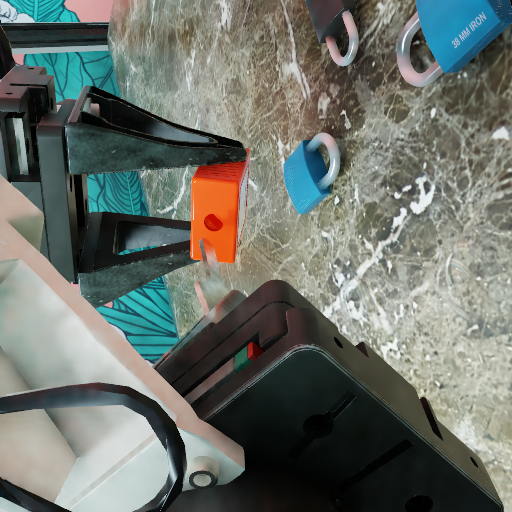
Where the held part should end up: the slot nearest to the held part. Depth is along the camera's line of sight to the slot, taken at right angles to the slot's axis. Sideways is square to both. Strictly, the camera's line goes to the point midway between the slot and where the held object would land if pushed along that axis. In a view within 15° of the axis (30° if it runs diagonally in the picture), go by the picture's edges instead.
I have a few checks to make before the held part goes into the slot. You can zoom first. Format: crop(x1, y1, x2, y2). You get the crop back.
crop(140, 190, 240, 290)
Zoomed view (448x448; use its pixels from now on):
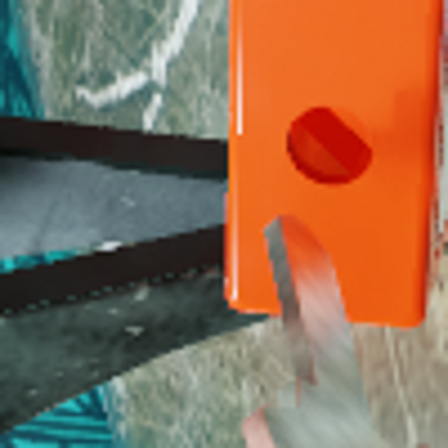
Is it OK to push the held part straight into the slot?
Not yet. Tilt the held part's rear end 18 degrees left, pivoting on its leading end. Shift the held part 0.34 cm toward the camera. Then push it straight in.
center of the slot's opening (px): x=329, y=146
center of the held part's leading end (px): x=293, y=227
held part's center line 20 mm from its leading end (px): x=322, y=354
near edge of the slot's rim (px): x=344, y=108
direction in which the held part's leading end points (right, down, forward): [-0.19, -0.57, 0.80]
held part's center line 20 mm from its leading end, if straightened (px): x=253, y=332
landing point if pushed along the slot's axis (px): x=314, y=173
